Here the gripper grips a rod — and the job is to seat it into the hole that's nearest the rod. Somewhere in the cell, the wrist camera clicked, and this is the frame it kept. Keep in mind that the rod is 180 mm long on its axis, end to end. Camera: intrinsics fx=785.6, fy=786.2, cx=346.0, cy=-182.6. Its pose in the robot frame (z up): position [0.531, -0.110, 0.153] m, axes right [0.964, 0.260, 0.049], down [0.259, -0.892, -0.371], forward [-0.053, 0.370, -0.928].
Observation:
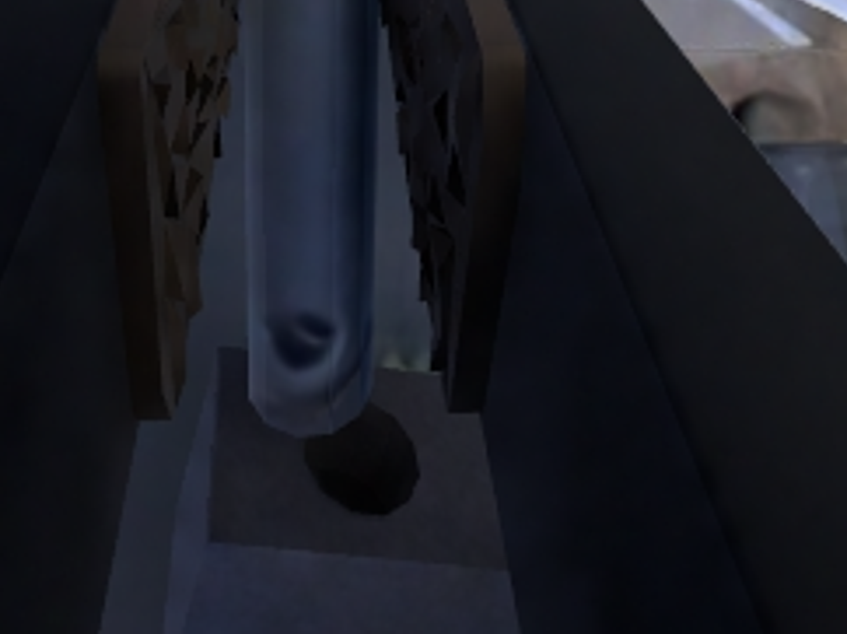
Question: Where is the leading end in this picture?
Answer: [310, 377]

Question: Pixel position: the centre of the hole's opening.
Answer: [360, 452]

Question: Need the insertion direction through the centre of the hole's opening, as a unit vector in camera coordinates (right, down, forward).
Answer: [-0.25, 0.96, 0.15]

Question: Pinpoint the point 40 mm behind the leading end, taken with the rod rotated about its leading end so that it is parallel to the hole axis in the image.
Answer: [401, 54]

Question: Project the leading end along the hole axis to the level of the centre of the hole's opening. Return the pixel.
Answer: [282, 474]

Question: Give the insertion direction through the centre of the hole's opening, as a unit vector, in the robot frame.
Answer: [0.00, -0.86, -0.50]

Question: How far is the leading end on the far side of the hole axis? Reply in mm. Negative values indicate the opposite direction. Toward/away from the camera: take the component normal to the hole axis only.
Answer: -7

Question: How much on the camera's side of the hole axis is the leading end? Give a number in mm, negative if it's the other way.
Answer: 7

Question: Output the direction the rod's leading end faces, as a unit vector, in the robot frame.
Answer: [0.23, -0.81, -0.54]

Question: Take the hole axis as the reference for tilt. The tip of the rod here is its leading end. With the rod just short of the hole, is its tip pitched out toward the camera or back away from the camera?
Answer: Back away from the camera
